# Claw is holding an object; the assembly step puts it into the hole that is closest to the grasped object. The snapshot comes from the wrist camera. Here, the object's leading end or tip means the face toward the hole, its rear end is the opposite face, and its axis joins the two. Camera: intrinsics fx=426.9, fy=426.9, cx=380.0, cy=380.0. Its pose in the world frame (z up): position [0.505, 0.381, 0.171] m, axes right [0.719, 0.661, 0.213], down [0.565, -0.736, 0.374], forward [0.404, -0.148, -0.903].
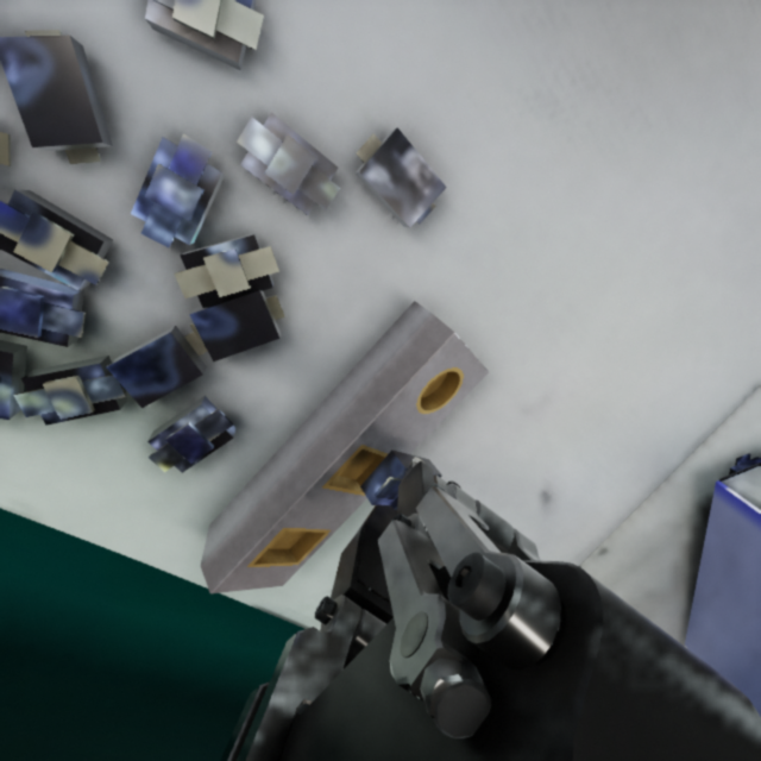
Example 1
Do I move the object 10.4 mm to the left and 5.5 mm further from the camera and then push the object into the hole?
Not yet. Swing the object's rear end 2° to the right and 3° further from the camera, pivoting on its leading end. Roll it 7° clockwise, as seen from its rear end. Then make that move, and slide it straight in.
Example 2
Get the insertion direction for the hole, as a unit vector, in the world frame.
[-0.51, 0.00, -0.86]
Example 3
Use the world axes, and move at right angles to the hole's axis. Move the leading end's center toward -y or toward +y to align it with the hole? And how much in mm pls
11.6 mm -y
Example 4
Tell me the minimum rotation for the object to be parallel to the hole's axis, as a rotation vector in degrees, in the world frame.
[-1, 4, 0]
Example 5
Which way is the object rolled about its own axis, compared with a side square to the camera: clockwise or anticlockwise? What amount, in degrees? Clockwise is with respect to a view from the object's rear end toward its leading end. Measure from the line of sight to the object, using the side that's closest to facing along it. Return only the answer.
24° anticlockwise
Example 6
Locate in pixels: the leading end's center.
(396, 472)
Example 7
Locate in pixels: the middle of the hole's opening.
(363, 472)
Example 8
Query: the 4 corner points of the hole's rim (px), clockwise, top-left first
(362, 449), (395, 460), (364, 492), (328, 485)
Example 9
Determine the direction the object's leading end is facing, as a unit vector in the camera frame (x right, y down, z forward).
[-0.50, -0.60, 0.63]
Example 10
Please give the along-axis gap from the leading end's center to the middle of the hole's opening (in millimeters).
11.6
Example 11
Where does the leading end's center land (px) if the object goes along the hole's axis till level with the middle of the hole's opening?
(380, 451)
